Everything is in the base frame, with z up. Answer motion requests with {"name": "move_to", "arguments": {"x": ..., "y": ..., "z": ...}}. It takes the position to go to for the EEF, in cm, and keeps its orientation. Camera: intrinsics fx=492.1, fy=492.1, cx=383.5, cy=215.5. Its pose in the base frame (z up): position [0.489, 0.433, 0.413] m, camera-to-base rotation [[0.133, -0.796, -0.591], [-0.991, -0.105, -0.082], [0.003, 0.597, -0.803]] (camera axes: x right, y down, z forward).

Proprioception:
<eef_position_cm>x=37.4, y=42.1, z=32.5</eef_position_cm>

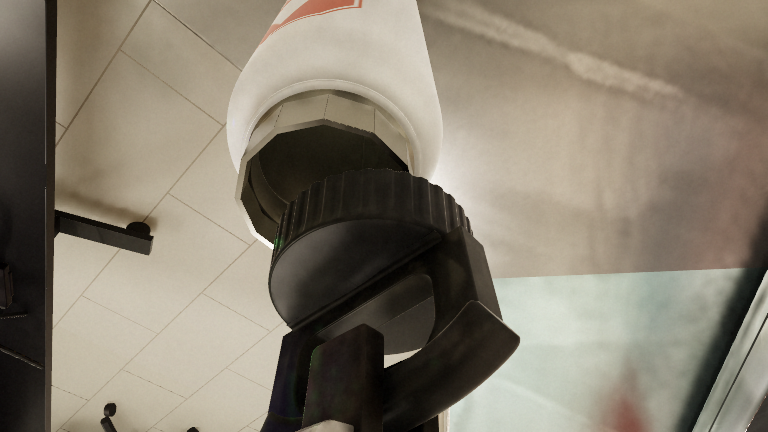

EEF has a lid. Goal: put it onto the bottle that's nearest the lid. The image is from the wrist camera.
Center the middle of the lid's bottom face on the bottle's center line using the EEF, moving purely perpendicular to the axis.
{"name": "move_to", "arguments": {"x": 38.6, "y": 44.0, "z": 32.5}}
